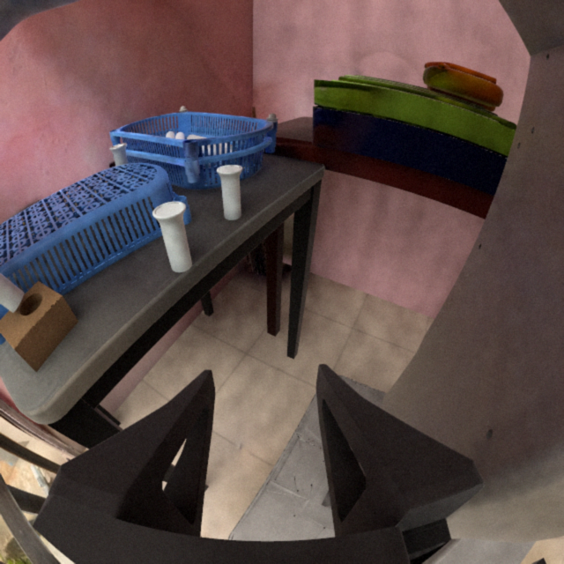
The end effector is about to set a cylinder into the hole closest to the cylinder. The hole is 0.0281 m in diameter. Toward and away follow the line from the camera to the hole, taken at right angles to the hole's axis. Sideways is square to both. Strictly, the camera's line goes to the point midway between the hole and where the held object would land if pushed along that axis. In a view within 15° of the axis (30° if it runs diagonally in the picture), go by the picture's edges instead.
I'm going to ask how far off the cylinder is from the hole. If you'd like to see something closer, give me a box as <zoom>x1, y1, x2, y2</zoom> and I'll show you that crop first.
<zoom>0, 250, 100, 350</zoom>
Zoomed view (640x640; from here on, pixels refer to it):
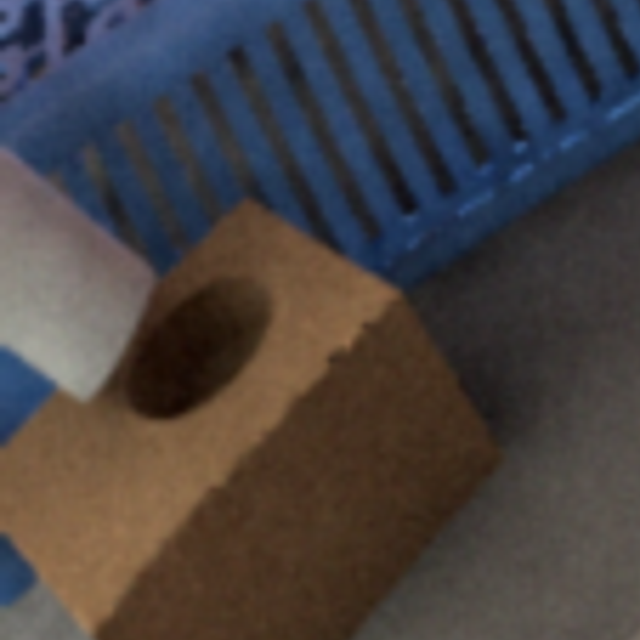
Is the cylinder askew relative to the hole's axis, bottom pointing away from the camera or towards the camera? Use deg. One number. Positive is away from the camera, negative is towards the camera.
-15
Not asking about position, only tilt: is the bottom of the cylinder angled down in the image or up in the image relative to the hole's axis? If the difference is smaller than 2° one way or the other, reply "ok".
up
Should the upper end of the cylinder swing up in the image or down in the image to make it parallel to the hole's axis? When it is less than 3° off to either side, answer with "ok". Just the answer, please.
up
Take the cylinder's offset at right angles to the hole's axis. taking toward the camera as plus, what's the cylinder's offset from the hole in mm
-8.1 mm
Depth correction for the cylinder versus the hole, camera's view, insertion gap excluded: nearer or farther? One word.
nearer
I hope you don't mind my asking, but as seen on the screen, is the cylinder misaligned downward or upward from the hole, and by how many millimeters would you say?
Downward, 9.5 mm
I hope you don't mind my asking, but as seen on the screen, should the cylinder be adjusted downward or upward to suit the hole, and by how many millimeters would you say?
Upward, 9.5 mm
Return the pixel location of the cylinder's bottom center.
(117, 335)
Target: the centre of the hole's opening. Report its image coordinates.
(198, 346)
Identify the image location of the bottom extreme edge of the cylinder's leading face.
(82, 401)
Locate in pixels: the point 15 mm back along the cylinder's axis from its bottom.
(40, 276)
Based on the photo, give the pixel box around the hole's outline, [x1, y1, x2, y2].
[126, 275, 273, 420]
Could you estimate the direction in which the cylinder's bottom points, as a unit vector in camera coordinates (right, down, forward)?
[0.34, 0.56, 0.75]
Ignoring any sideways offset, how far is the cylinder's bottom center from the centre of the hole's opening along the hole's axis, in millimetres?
6.0 mm
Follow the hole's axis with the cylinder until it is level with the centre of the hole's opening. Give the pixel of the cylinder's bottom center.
(138, 365)
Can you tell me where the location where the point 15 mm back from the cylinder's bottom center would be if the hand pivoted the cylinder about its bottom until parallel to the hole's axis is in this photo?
(65, 257)
